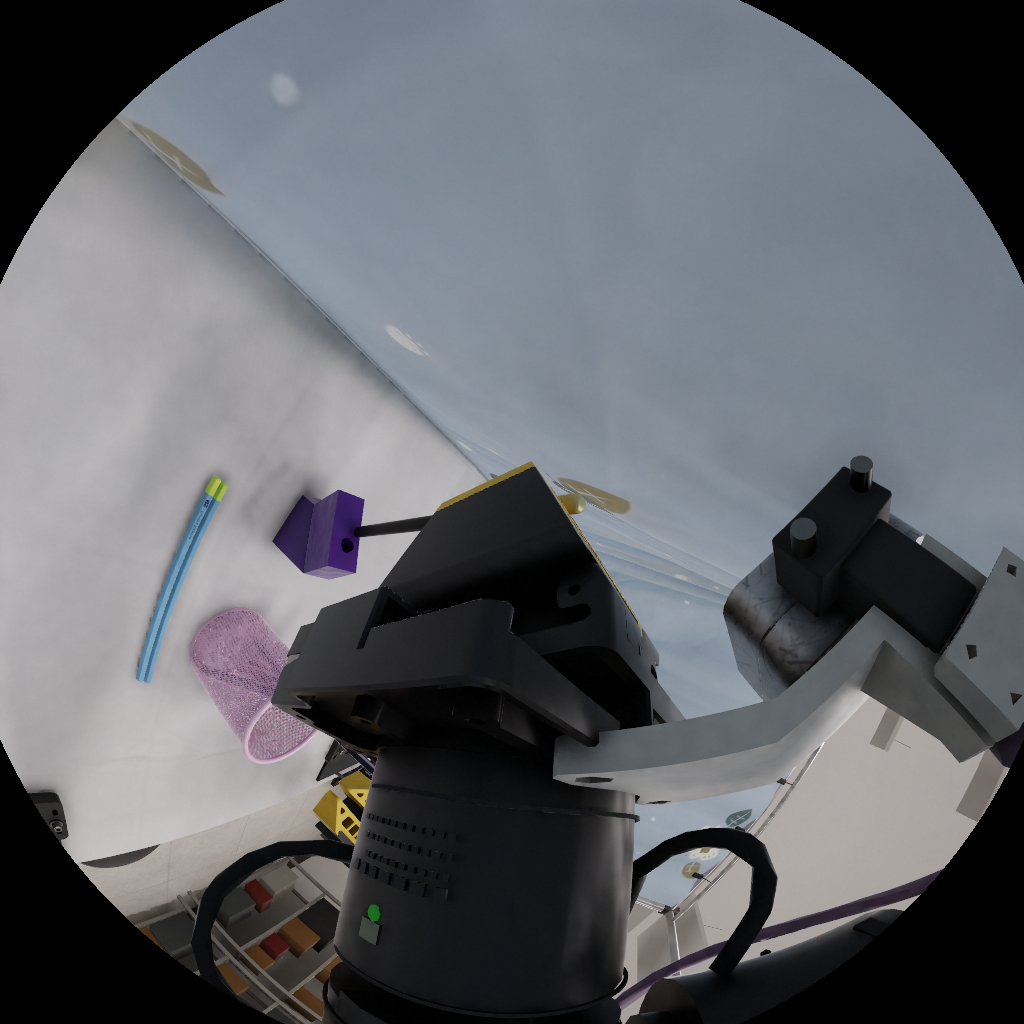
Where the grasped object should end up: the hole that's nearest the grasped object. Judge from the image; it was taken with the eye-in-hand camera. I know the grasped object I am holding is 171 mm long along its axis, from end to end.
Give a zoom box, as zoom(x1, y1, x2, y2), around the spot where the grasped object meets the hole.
zoom(310, 480, 410, 580)
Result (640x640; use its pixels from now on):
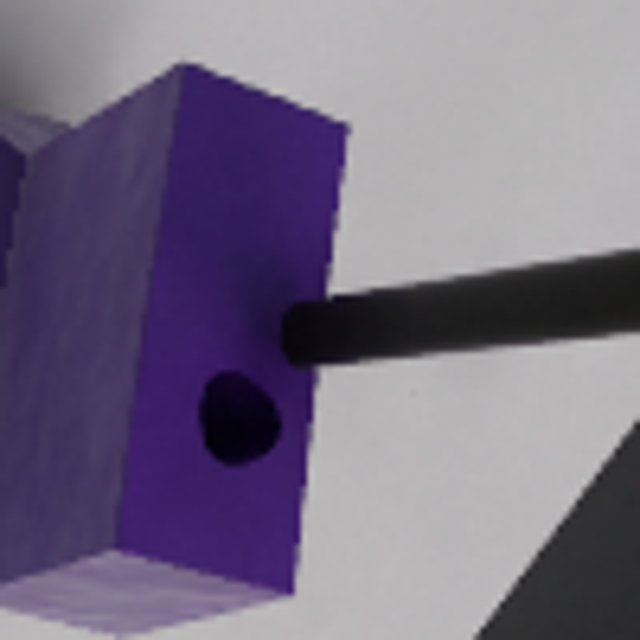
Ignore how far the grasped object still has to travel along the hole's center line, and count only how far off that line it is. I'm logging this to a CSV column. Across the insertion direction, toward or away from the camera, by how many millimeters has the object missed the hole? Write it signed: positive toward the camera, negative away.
-9.6
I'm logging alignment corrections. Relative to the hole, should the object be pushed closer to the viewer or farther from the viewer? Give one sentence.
It should be pushed closer to the viewer.
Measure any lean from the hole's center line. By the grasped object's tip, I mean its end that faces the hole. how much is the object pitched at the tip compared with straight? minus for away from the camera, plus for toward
-10°
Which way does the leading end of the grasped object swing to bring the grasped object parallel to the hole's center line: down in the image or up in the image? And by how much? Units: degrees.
down, 6 deg
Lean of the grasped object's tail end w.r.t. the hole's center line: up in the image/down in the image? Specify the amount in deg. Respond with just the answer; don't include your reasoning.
down, 6 deg
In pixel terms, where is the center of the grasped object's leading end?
[308, 335]
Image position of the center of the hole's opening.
[238, 419]
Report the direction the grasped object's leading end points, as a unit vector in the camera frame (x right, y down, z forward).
[-0.74, 0.10, 0.67]
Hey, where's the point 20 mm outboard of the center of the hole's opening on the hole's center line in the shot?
[339, 382]
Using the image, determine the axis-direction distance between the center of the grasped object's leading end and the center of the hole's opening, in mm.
3.7 mm
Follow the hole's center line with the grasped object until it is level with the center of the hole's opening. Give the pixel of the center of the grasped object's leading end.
[290, 342]
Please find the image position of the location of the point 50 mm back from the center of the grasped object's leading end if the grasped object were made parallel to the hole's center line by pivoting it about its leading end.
[598, 221]
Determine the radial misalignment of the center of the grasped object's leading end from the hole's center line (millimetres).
11.1 mm
